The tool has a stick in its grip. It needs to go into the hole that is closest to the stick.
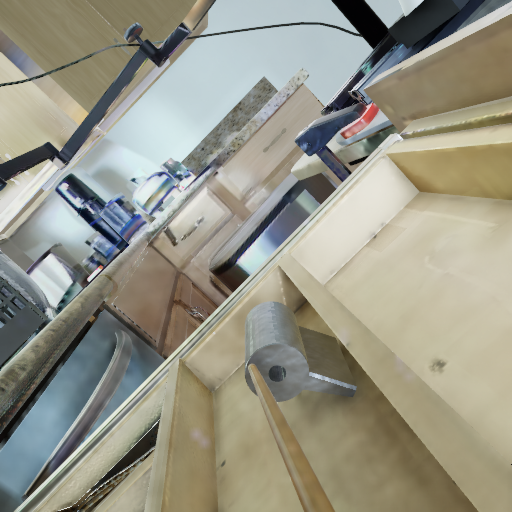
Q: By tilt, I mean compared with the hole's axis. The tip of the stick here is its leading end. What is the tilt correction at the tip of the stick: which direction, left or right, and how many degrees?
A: Right, 10°
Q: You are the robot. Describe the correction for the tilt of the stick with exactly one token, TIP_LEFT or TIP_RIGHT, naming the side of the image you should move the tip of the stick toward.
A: TIP_RIGHT
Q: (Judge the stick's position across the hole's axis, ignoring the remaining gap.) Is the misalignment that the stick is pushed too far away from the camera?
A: No
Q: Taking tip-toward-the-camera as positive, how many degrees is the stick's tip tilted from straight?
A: -3 degrees
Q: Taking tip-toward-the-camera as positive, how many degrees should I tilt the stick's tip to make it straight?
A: 3 degrees
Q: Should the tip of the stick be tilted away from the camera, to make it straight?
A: No
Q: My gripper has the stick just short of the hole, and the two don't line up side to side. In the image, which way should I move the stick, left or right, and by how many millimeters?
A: Right, 10 mm
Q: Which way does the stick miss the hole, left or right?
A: left
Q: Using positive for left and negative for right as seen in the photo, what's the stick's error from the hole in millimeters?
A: +10 mm
